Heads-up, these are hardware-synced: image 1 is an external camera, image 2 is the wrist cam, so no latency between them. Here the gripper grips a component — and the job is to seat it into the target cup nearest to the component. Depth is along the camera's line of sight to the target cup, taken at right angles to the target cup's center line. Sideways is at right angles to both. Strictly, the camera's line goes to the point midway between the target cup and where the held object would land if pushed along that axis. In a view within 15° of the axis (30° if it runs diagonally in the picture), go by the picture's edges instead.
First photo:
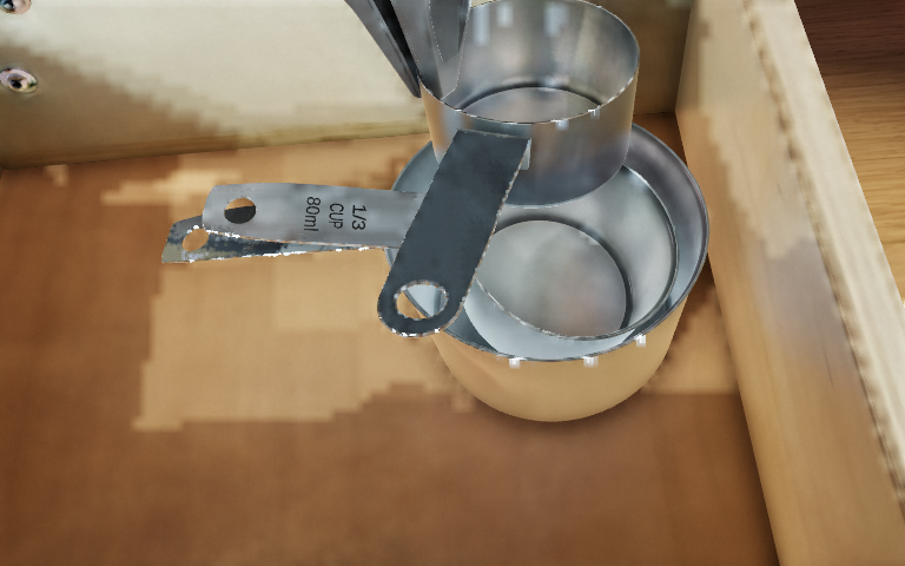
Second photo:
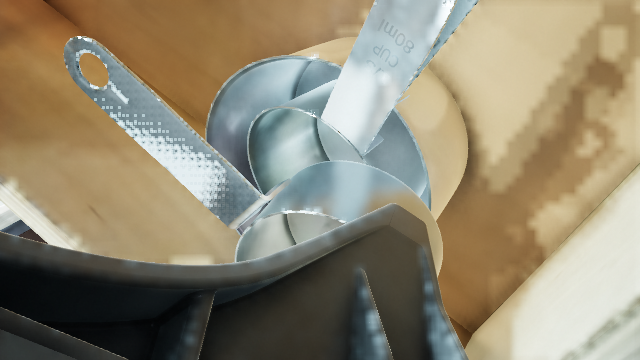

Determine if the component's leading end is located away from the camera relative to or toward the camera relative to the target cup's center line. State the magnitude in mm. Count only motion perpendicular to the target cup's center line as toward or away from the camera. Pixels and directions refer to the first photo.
away, 22 mm
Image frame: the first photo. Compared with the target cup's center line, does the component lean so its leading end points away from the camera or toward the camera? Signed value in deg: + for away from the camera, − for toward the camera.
-11
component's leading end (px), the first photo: (531, 146)
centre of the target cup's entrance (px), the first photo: (543, 219)
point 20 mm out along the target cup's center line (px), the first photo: (542, 172)
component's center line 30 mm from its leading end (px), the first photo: (531, 53)
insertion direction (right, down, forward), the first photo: [0.09, 0.52, 0.85]
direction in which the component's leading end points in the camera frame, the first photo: [0.07, 0.67, 0.74]
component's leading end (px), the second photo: (358, 230)
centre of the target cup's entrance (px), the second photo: (310, 184)
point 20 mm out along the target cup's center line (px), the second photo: (274, 213)
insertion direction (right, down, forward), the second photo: [0.53, -0.43, 0.74]
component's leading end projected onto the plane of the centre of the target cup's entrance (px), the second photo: (365, 223)
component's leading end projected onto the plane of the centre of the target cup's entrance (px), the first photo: (531, 157)
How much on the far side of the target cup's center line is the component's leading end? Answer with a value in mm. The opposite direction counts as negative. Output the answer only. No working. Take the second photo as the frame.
-6
